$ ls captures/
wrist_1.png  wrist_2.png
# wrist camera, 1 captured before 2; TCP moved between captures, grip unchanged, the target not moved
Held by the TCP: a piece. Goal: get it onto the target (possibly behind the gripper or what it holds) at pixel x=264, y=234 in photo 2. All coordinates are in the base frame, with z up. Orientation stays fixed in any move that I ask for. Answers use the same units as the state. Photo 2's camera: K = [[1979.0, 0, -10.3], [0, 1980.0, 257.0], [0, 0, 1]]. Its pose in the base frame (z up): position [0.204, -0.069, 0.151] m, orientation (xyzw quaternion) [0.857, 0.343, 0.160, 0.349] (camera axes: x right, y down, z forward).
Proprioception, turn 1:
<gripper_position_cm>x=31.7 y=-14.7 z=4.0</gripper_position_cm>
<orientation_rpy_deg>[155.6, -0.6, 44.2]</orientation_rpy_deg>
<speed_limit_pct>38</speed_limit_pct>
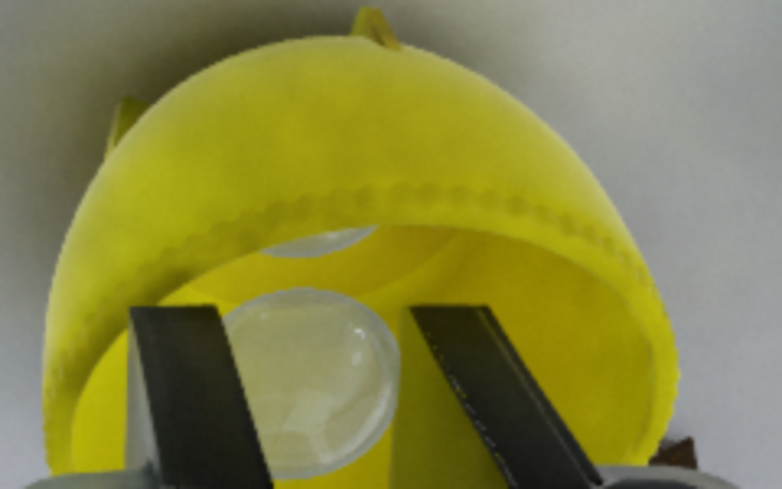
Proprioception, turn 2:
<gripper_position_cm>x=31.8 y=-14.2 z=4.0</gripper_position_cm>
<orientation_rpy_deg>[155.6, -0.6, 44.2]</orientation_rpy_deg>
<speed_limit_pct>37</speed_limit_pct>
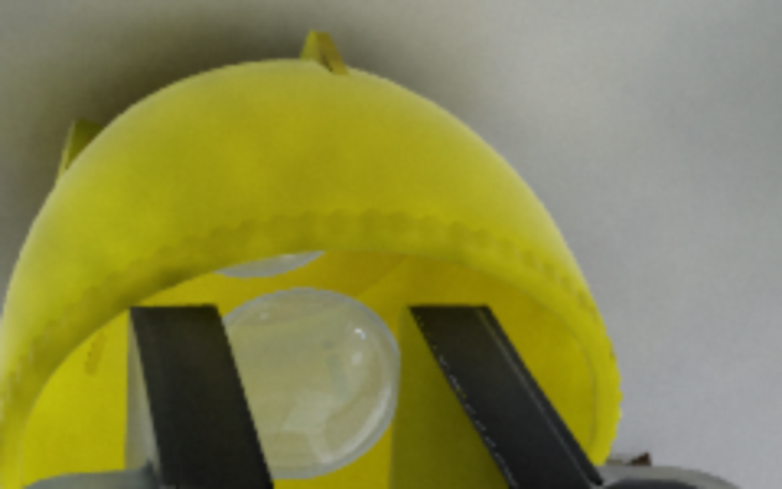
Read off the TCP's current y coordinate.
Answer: -14.2
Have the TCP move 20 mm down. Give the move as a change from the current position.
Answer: x=0.0 y=0.0 z=-2.0
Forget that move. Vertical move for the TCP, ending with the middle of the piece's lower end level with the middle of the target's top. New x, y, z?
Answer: x=31.8 y=-14.2 z=1.5
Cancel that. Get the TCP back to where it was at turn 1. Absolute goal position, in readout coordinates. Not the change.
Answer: x=31.7 y=-14.7 z=4.0
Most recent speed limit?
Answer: 37%
